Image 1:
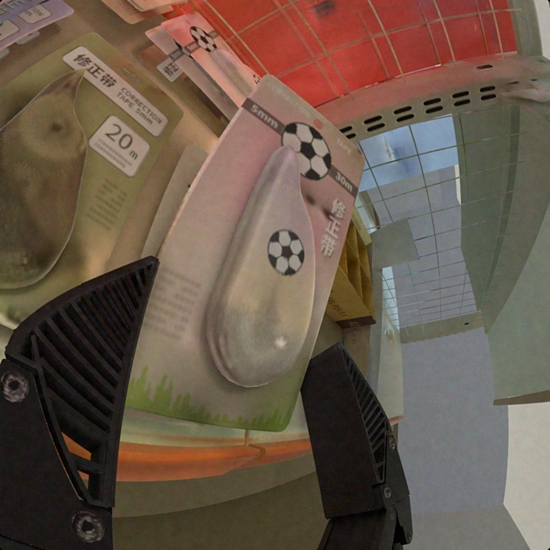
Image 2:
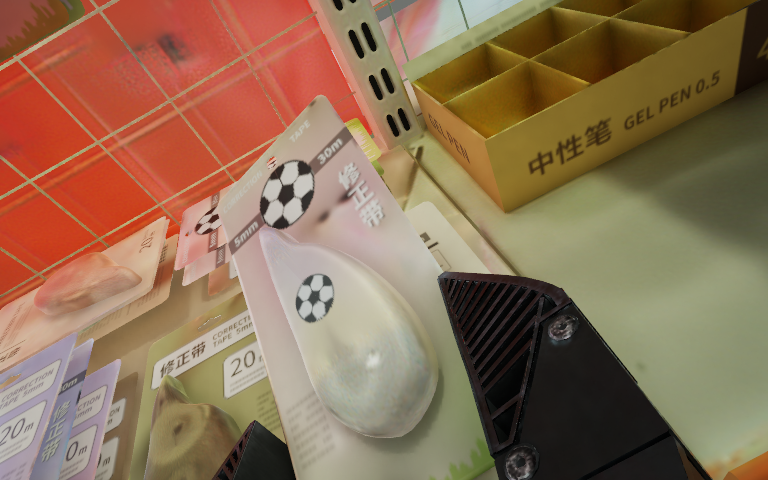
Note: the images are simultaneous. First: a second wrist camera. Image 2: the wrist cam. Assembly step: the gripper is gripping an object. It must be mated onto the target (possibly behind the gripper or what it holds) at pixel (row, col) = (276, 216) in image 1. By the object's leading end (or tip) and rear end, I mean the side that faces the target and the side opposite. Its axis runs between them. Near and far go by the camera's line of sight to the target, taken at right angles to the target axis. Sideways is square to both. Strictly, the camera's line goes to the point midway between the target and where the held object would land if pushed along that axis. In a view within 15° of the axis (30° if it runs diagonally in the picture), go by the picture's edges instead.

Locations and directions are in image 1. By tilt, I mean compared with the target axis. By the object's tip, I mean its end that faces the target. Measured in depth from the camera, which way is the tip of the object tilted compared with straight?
Away from the camera

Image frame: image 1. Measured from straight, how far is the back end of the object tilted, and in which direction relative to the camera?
25°, toward the camera

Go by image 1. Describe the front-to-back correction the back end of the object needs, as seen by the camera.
Leaning away from the camera

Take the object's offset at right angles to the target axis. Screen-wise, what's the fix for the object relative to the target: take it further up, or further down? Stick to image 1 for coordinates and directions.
Take it further down on the screen.

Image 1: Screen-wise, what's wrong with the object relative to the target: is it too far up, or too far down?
It's too far up on the screen.

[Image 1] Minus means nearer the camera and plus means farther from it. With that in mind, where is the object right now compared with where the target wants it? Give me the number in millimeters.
-11.8 mm

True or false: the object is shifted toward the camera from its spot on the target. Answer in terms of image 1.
True

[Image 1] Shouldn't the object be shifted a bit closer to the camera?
No

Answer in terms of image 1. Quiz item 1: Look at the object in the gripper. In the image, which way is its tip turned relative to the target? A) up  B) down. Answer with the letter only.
A

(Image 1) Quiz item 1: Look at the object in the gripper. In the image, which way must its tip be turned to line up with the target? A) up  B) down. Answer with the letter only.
B

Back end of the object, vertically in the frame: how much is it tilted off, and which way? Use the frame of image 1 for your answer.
2°, down
